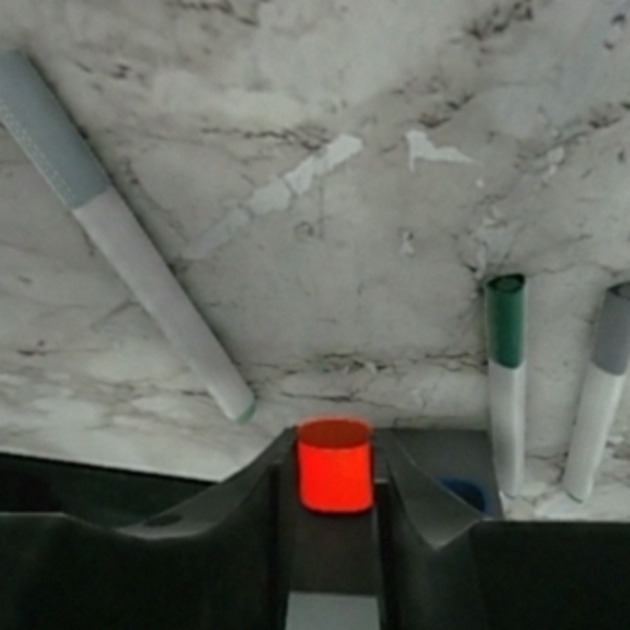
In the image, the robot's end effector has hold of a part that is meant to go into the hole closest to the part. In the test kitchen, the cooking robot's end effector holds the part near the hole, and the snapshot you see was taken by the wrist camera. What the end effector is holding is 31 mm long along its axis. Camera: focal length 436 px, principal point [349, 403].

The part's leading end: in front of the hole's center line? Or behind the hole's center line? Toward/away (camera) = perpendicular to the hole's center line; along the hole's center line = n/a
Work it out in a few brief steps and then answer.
Leading end at [338, 492], hole at [338, 496]
Gap along the axis ≈ 8.7 mm
Pushed straight in, it lands at [339, 504]
Its miss has a component of 8.1 px toward the viewer
Scale that way ≈ 2.3 px/mm
Offset = 8.1 / 2.3 = 3.5 mm
Final answer: In front
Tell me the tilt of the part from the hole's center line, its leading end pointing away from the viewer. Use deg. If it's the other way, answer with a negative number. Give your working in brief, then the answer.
If it were straight, the part would be seen about 31° from end-on
It's seen about 38° from end-on
Its back end leans 38 - 31 = 7° away from the viewer, so its leading end points toward the viewer
Final answer: -7
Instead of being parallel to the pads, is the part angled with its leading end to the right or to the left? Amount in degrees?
0 deg
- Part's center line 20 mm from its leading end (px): [336, 455]
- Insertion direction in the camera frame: [0.03, 0.68, 0.74]
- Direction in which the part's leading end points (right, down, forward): [0.03, 0.76, 0.65]
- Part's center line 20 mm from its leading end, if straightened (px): [335, 461]
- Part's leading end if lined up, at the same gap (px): [337, 484]
